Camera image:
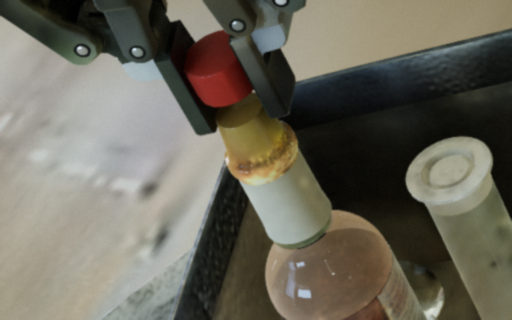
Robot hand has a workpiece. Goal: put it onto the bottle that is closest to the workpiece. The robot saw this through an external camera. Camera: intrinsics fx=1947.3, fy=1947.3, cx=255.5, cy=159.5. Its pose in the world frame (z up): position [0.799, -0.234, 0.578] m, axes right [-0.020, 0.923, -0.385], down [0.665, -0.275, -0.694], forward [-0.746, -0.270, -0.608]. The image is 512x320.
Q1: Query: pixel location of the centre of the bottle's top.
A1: [239, 109]

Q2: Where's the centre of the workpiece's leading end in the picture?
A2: [230, 83]

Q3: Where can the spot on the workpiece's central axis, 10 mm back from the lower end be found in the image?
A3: [219, 62]

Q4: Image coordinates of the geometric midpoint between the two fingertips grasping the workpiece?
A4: [247, 108]

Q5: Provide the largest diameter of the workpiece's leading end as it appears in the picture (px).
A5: 67

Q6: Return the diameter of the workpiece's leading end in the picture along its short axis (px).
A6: 38

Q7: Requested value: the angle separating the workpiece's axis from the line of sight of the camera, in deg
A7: 55.7

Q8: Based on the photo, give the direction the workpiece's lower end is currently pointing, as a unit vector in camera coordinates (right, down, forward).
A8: [0.39, 0.70, 0.60]

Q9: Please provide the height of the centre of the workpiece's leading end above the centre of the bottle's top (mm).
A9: 9.8

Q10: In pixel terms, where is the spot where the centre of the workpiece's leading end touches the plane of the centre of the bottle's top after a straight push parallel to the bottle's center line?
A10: [241, 103]

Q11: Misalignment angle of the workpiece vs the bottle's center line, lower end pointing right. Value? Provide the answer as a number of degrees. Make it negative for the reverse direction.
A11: 0.3

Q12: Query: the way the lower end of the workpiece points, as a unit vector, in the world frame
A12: [0.01, 0.01, -1.00]

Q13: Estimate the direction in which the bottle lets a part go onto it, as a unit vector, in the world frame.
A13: [0.00, 0.00, -1.00]

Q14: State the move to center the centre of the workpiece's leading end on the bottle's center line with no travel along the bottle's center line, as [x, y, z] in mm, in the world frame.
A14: [3.1, -0.9, 0.0]

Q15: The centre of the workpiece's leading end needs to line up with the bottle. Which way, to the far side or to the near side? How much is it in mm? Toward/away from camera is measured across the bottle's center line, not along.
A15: 2.6 mm to the near side

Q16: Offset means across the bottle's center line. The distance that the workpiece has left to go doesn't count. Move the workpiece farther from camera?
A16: No

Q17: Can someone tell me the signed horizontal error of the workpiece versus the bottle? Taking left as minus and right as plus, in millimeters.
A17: +1.9 mm

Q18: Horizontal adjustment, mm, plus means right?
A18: -1.9 mm

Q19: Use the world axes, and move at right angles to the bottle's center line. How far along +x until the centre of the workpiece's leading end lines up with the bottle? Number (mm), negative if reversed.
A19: 3.1

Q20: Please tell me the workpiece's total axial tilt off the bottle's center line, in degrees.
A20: 0.9
